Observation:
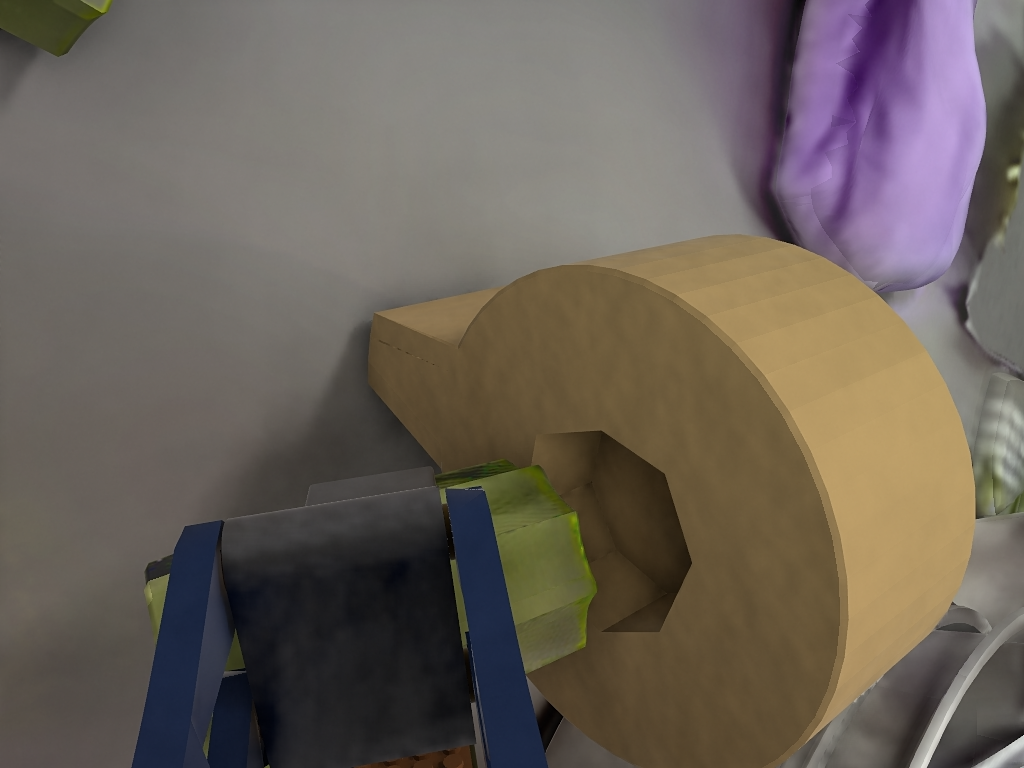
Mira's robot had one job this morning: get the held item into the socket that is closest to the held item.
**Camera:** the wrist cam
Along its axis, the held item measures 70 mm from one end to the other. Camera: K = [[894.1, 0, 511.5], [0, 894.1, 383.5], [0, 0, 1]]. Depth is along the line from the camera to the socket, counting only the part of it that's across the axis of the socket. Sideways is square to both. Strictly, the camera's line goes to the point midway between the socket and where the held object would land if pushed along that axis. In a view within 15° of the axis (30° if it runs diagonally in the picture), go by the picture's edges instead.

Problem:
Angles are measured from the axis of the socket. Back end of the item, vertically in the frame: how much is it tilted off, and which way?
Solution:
6°, up

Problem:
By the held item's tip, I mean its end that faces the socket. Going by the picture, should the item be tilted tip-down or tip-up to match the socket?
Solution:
tip-up

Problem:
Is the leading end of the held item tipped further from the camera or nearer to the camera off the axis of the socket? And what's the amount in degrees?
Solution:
16° nearer

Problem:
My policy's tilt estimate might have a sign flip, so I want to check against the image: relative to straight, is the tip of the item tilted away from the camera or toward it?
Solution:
The tip is tilted toward the camera.

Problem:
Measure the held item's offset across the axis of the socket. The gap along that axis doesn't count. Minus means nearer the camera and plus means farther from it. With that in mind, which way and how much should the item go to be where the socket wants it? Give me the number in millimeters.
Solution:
-8.7 mm

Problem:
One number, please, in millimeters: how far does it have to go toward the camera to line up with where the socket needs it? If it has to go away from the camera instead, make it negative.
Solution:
+8.7 mm
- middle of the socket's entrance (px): (598, 529)
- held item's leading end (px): (549, 546)
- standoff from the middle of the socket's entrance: 5.6 mm
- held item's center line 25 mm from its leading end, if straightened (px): (446, 595)
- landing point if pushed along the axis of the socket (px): (570, 537)
